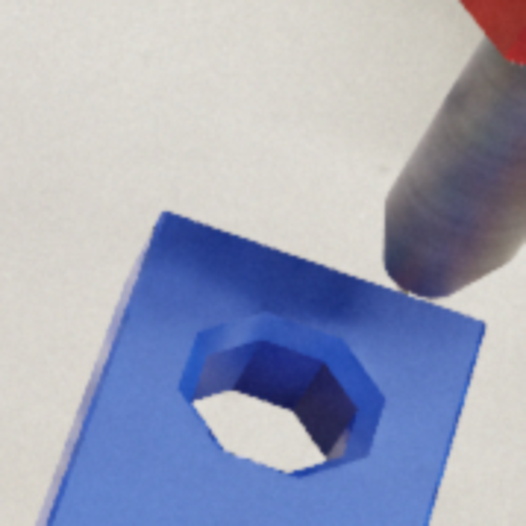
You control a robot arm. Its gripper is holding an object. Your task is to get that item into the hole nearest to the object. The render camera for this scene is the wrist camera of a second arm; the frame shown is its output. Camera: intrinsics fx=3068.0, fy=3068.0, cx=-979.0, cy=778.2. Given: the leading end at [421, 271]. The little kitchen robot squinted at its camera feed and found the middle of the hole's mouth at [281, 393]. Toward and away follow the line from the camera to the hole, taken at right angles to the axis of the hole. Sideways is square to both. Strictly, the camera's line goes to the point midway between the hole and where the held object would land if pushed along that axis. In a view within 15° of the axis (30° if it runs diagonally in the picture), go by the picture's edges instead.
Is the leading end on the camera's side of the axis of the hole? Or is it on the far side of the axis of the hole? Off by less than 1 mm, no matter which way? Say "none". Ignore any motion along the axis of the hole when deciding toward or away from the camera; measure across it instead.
far side
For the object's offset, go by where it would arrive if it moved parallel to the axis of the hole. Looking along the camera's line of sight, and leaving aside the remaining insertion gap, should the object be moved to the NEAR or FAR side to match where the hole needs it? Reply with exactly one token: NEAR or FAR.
NEAR
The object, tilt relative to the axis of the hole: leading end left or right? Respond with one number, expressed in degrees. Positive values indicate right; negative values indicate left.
0
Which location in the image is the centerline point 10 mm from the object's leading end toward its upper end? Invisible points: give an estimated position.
[505, 139]
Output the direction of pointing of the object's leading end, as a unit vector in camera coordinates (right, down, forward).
[-0.02, 0.51, 0.86]
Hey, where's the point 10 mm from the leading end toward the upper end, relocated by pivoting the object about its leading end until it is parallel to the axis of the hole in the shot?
[504, 140]
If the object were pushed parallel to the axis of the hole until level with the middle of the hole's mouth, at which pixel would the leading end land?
[381, 332]
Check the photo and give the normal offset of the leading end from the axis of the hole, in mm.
7.6
